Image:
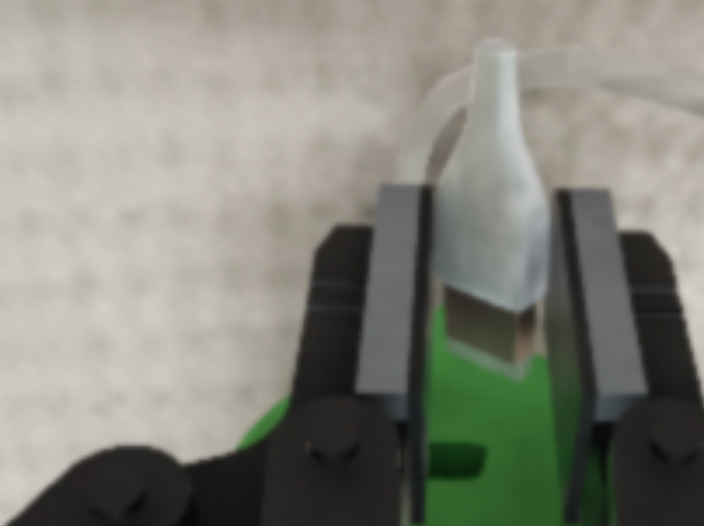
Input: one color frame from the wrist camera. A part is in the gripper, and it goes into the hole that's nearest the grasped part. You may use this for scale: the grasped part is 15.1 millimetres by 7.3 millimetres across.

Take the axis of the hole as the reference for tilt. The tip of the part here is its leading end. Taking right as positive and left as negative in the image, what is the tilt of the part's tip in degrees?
-6°
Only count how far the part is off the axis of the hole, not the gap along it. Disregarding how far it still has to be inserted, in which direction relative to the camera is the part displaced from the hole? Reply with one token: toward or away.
away
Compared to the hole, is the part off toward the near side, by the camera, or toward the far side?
Toward the far side, 1.2 mm.
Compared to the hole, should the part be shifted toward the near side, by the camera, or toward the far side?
Toward the near side, 1.2 mm.
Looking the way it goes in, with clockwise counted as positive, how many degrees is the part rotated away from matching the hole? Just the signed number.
+29
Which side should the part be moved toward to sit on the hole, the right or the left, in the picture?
left
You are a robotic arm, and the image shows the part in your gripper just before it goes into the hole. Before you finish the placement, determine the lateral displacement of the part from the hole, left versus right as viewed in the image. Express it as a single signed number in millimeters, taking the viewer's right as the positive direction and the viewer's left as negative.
+9.7 mm
